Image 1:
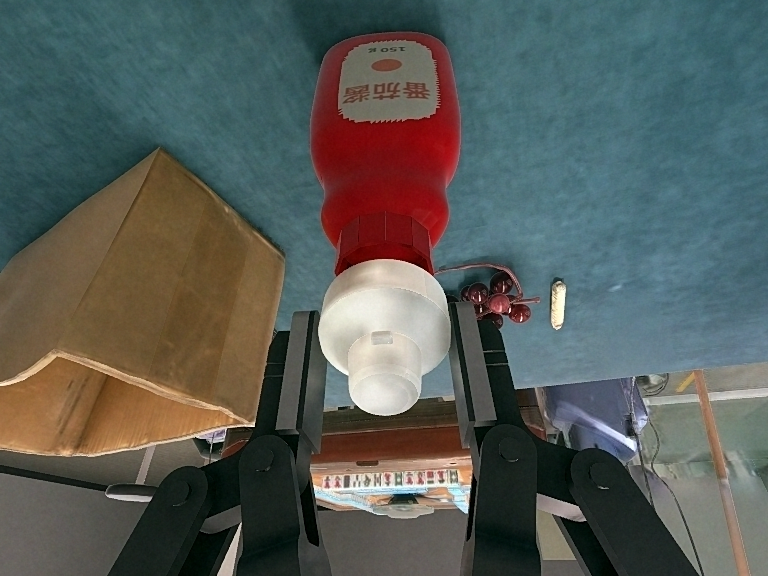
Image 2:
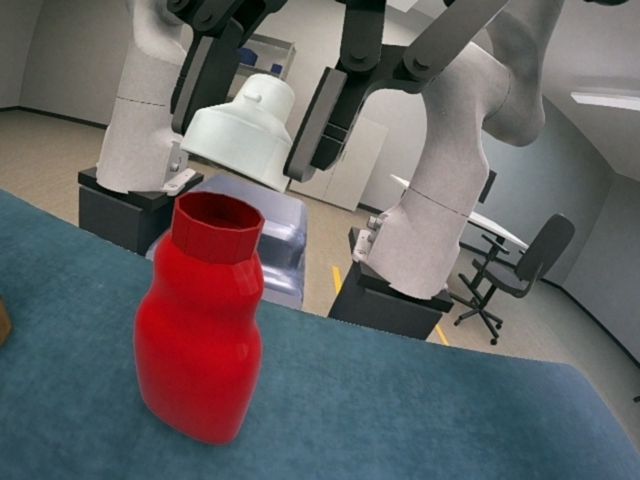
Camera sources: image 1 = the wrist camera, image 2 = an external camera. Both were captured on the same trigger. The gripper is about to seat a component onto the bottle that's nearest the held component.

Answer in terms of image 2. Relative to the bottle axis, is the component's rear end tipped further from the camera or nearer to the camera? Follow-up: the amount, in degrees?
Further, 16°
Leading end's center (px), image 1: x=385, y=310
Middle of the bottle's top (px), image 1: x=384, y=273
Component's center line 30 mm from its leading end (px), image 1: x=384, y=379
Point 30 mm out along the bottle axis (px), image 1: x=383, y=349
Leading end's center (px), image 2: x=230, y=170
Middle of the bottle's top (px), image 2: x=220, y=208
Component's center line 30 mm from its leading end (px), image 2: x=266, y=98
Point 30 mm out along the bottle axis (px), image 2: x=241, y=131
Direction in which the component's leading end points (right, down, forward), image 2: [-0.41, 0.91, 0.06]
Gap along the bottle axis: 15.3 mm
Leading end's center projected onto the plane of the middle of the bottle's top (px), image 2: x=221, y=209
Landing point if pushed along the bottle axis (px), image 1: x=385, y=273
